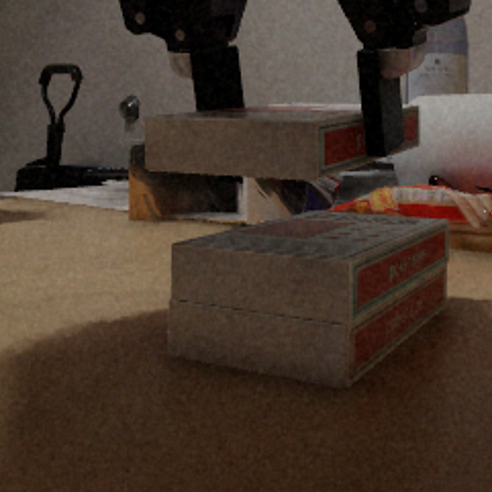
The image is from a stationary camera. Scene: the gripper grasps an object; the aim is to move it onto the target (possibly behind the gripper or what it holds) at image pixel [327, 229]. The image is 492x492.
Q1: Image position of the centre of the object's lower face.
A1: (300, 157)
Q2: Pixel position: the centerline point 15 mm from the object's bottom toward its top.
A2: (299, 118)
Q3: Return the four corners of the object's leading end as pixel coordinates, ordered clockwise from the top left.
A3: (144, 170), (290, 141), (420, 146), (316, 181)
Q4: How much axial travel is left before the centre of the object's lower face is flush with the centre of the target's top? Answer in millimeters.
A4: 26 mm
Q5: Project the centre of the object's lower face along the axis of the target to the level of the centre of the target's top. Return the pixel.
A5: (299, 226)
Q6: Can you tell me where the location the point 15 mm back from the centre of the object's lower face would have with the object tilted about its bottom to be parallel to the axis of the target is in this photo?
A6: (300, 118)
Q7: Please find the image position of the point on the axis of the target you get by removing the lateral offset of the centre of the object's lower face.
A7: (328, 158)
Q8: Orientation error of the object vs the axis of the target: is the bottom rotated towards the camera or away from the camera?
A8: Away
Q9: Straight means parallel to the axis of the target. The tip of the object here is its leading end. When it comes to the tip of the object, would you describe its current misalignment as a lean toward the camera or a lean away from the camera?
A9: Away
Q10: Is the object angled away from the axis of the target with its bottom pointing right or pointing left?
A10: Right
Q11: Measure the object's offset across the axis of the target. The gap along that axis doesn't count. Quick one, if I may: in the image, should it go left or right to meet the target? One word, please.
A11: right
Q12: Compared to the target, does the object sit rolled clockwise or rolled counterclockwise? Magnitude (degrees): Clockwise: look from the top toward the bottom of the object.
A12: Counterclockwise, 0.9°
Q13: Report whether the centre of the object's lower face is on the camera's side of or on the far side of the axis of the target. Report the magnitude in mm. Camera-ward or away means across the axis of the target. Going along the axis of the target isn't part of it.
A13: Can't tell exactly from this view: somewhere between 5 mm to the camera's side and 14 mm to the far side. A closer look or another angle would help.
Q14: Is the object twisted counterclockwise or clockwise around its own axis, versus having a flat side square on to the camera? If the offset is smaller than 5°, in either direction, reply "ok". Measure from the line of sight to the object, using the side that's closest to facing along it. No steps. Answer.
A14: Clockwise
